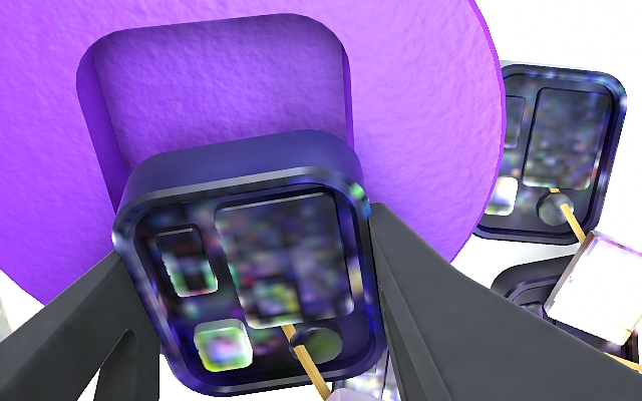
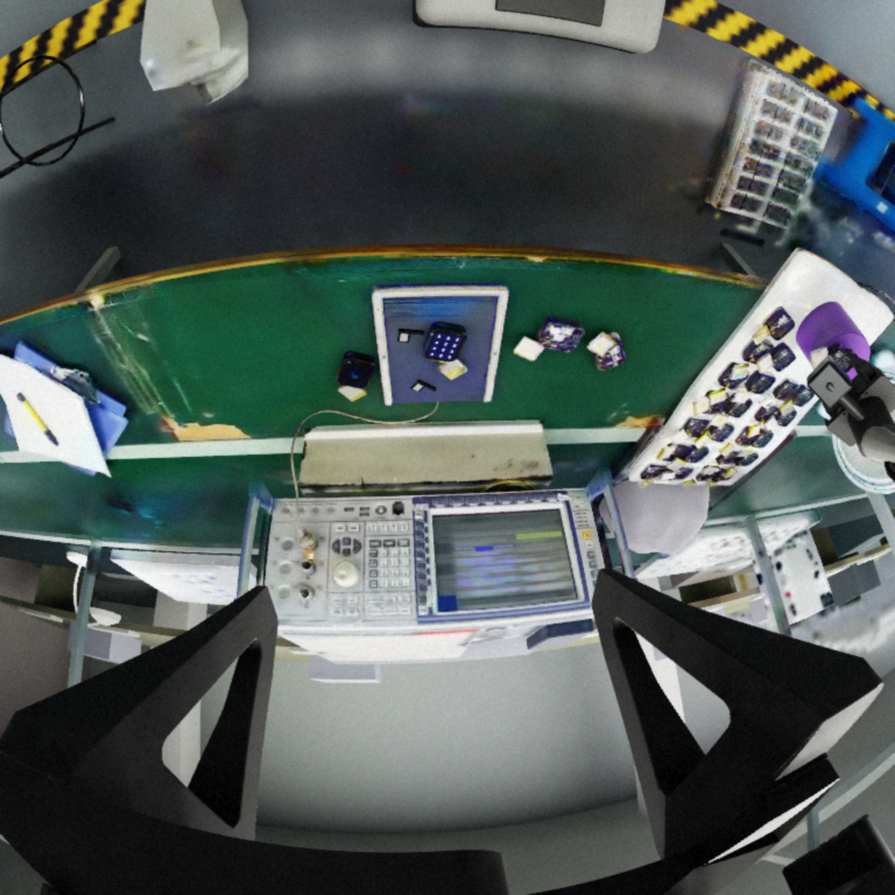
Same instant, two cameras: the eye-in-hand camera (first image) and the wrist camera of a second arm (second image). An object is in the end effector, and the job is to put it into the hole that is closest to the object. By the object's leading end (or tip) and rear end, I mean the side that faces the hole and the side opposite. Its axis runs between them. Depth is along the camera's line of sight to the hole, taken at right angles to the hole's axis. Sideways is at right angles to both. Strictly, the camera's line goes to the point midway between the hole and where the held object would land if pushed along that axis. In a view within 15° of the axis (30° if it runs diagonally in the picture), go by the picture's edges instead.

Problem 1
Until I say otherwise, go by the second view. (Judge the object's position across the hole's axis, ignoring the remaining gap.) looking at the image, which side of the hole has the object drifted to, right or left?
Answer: left
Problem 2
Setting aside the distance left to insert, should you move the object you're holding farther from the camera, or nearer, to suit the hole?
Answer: Farther
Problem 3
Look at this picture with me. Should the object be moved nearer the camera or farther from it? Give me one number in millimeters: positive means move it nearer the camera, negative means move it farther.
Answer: -16 mm
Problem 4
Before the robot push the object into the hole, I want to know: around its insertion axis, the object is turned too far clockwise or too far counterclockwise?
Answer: Too far counterclockwise
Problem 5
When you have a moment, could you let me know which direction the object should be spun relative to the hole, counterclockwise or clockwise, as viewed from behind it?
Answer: Clockwise
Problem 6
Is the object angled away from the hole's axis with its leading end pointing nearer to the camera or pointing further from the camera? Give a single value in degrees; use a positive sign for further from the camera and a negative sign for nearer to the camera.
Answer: +2
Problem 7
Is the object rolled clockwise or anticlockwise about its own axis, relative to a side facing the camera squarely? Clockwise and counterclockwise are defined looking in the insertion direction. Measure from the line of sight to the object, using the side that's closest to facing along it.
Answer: Anticlockwise
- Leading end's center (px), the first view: [262, 251]
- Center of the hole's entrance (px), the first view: [230, 170]
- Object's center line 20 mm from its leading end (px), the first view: [261, 334]
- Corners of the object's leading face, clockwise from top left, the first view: [110, 157], [354, 116], [382, 325], [192, 354]
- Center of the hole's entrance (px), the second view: [843, 360]
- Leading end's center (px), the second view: [836, 357]
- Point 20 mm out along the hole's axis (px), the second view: [848, 370]
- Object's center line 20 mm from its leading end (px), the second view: [841, 366]
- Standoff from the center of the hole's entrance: 0.002 m
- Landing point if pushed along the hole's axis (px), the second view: [835, 356]
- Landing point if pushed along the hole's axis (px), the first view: [262, 244]
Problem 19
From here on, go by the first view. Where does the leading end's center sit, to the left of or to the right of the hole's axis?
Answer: Right
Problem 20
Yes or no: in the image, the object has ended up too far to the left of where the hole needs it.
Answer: No
